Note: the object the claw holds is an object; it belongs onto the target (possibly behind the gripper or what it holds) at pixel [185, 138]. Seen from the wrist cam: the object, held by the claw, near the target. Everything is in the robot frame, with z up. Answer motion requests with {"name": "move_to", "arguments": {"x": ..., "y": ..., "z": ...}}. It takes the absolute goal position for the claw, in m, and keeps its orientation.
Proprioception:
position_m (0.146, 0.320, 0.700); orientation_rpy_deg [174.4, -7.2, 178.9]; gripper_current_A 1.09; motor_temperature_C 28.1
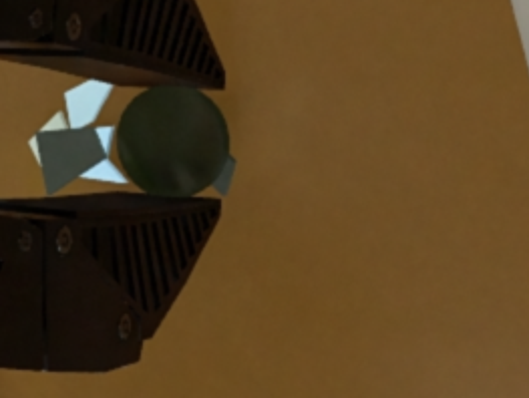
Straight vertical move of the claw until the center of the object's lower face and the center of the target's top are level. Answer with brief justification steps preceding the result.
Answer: Now at (0.146, 0.320, 0.700)
Move by (0.000, 0.000, -0.005)
x: 0.146 + 0.000 = 0.146
y: 0.320 + 0.000 = 0.320
z: 0.700 - 0.005 = 0.695
=> {"name": "move_to", "arguments": {"x": 0.146, "y": 0.320, "z": 0.695}}
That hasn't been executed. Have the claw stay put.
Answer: {"name": "move_to", "arguments": {"x": 0.146, "y": 0.320, "z": 0.700}}
